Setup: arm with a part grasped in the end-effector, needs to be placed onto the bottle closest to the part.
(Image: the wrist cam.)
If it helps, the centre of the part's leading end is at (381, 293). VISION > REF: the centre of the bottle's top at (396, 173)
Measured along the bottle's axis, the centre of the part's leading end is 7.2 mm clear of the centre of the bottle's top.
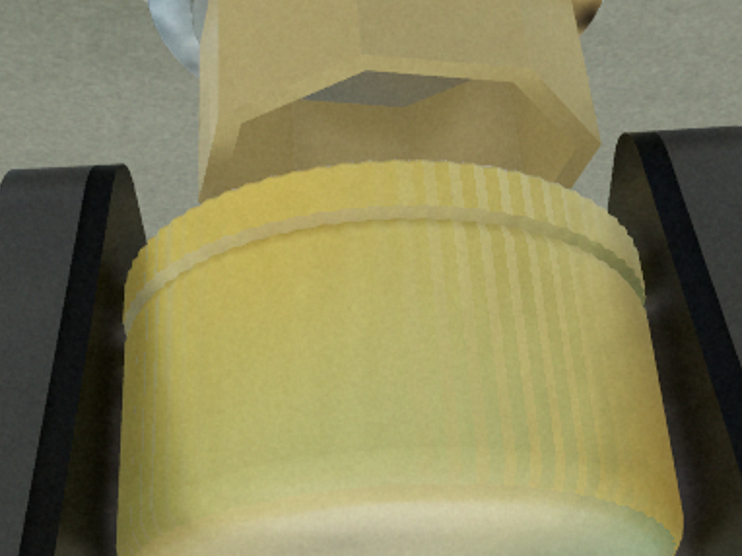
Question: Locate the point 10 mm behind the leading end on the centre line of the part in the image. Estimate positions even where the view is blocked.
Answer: (392, 455)

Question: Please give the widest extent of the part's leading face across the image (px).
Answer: 514 px

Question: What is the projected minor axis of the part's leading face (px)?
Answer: 232 px

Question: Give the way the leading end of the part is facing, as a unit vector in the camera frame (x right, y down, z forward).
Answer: [-0.03, -0.81, 0.58]

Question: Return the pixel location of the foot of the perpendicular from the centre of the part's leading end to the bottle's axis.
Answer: (405, 277)

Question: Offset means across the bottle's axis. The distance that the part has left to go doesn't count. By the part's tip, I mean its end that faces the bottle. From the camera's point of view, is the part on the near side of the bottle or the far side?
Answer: The far side.

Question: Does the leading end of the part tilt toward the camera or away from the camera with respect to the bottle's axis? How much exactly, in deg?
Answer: 0°

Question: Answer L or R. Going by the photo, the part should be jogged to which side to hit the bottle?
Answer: R

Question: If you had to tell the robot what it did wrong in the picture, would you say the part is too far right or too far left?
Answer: I'd say it's too far left.

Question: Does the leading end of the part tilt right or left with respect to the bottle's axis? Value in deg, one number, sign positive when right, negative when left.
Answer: 1
